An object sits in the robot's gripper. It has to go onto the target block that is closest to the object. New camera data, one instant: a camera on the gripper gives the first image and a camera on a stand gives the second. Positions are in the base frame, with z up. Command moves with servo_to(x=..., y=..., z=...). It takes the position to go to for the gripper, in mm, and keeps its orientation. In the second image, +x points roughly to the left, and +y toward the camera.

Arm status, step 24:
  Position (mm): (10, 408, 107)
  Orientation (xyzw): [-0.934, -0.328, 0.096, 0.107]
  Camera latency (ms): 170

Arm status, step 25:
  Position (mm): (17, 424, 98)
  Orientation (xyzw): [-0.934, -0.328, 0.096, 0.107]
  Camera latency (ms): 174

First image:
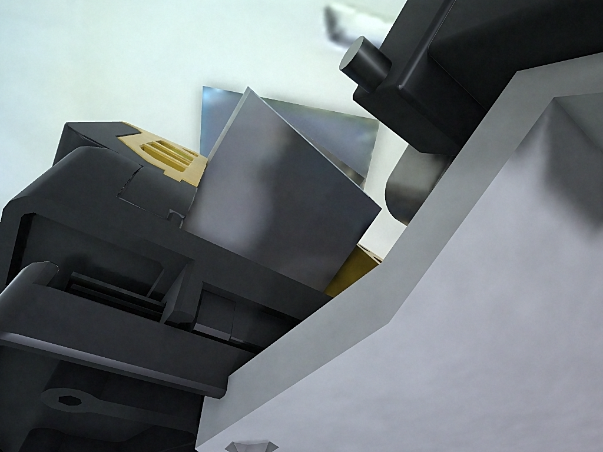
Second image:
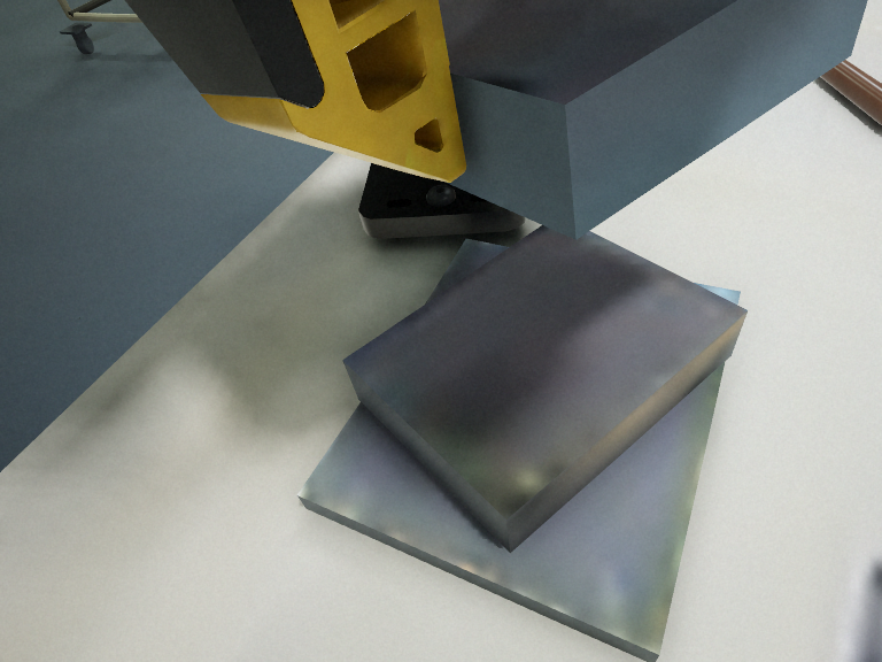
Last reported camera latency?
174 ms
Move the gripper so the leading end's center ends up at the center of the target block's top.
servo_to(x=24, y=431, z=33)
